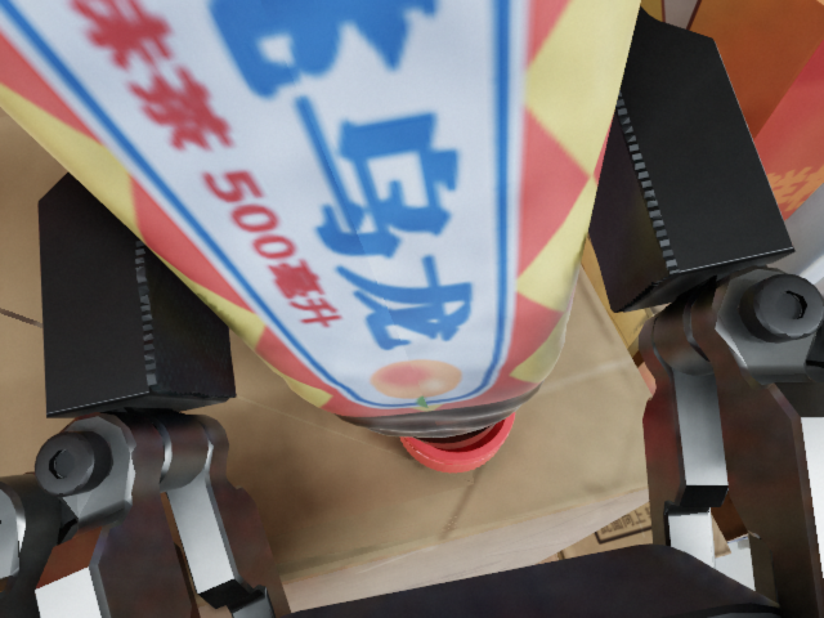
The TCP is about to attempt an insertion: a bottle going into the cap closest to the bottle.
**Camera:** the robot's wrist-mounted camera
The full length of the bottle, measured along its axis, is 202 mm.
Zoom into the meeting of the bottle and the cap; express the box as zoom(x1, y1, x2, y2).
zoom(310, 0, 790, 480)
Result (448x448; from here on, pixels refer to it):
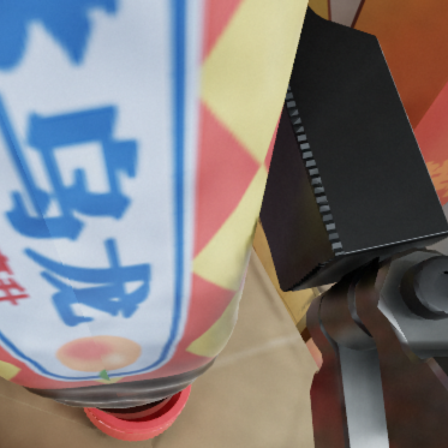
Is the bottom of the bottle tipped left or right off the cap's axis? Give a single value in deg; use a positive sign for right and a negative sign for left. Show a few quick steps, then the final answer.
Bottom at [129, 369]
50 mm back along its center line: [109, 298]
If it were straight, that would be at [145, 291]
The difference has a component of 33.7 px left
At about 3.96 px/mm, that's 33.7 / 3.96 = 8.5 mm
Its top leans asin(8.5 / 50) = 10° that way, so its bottom points right
Final answer: 10
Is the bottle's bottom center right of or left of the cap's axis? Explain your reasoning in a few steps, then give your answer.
Bottom at [129, 369], cap at [134, 373]
Gap along the axis ≈ 4.8 mm
Pushed straight in, it lands at [128, 374]
Its miss has a component of 5.6 px left
Scale that way ≈ 2.88 px/mm
Offset = 5.6 / 2.88 = 1.9 mm
Final answer: Left
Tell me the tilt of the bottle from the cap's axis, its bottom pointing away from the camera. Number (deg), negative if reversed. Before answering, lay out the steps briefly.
Bottom at [129, 369]
50 mm back along its center line: [109, 298]
If it were straight, that would be at [145, 291]
The difference has a component of 12.6 px towards the camera
At about 3.36 px/mm, that's 12.6 / 3.36 = 3.8 mm
Its top leans asin(3.8 / 50) = 4° that way, so its bottom points away from the camera
Final answer: 4
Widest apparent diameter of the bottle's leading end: 99 px
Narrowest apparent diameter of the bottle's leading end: 93 px
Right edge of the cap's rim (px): [183, 385]
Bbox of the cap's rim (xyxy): [85, 329, 184, 421]
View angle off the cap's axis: 23°
